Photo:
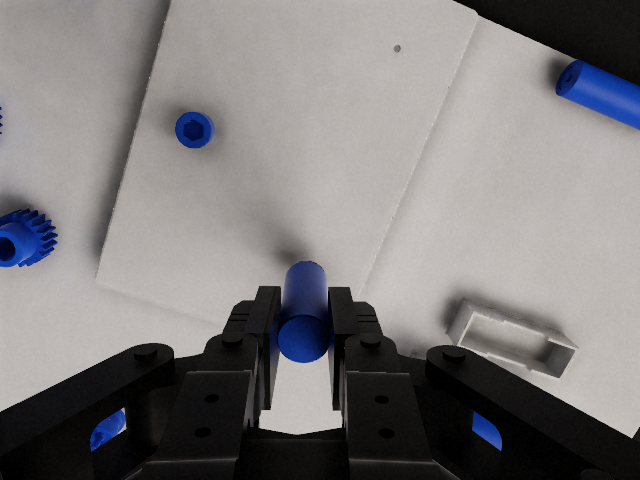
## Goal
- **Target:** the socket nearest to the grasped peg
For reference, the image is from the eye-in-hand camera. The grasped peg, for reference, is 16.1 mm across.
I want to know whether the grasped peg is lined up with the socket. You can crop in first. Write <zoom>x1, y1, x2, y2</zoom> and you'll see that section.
<zoom>220, 220, 350, 350</zoom>
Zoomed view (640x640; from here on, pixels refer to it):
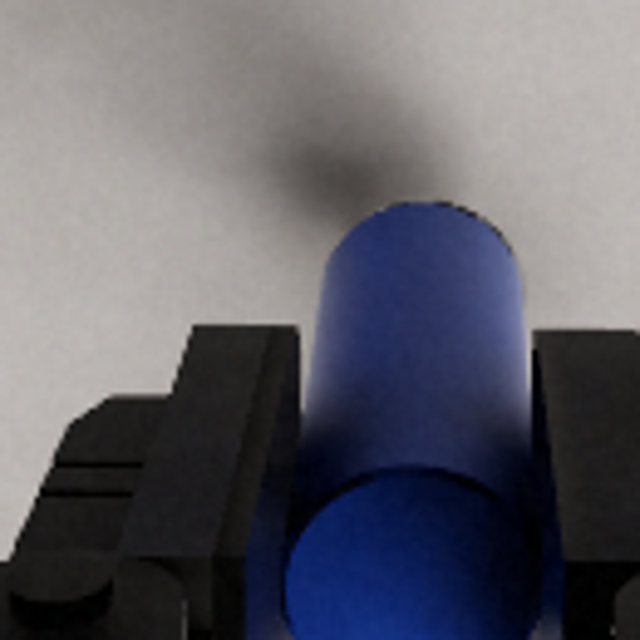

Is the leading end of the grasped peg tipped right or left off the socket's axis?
Right

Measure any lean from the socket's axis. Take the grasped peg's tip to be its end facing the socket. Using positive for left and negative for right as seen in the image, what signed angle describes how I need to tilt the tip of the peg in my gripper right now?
2°

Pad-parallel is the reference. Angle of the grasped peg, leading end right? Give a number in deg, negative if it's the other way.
0

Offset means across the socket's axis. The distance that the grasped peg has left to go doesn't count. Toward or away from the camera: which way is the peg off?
Toward the camera

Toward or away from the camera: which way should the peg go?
Away from the camera
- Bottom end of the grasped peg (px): (421, 295)
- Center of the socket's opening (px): (424, 295)
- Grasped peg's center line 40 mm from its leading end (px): (413, 522)
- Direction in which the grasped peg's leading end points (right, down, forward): [-0.02, -0.28, 0.96]
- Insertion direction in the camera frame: [-0.05, -0.28, 0.96]
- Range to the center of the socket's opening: 20.1 cm
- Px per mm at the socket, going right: 11.8
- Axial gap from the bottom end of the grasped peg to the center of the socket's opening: 0.0104 m
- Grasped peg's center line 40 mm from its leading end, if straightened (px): (433, 521)
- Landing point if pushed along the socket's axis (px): (419, 251)
